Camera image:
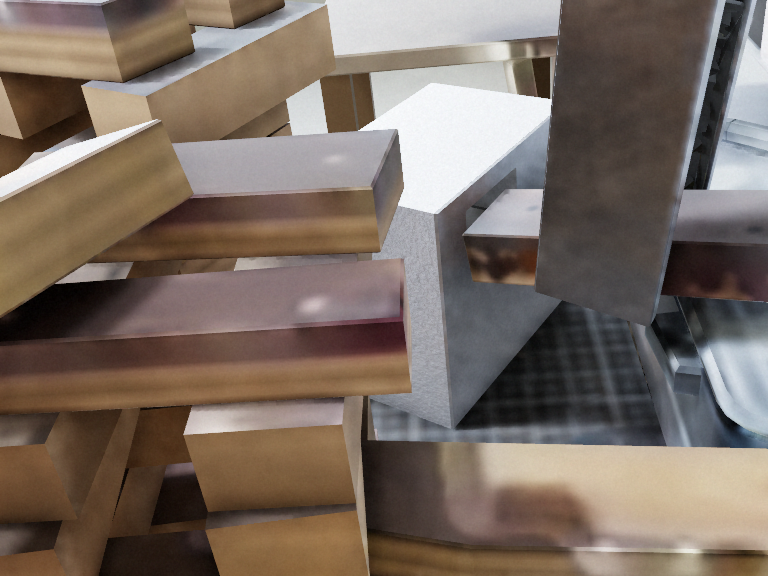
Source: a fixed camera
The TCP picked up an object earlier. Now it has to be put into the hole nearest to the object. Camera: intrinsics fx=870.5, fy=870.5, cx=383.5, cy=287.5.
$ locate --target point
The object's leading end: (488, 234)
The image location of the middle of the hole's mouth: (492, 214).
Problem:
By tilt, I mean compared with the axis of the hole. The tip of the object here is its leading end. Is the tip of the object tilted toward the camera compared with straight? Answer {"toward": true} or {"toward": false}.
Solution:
{"toward": false}
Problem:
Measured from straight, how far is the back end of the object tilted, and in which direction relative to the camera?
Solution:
2°, toward the camera
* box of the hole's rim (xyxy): [465, 166, 517, 263]
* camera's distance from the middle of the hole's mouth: 20.3 cm
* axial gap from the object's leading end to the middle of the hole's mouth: 3.0 mm
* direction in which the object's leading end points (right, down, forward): [-0.83, -0.07, 0.55]
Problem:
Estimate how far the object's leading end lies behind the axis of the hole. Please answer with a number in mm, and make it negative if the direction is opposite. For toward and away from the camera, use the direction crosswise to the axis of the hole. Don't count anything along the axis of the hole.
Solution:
-5.9
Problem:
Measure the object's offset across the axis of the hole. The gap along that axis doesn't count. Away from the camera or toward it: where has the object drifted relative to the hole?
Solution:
Toward it
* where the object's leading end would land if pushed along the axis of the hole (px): (477, 231)
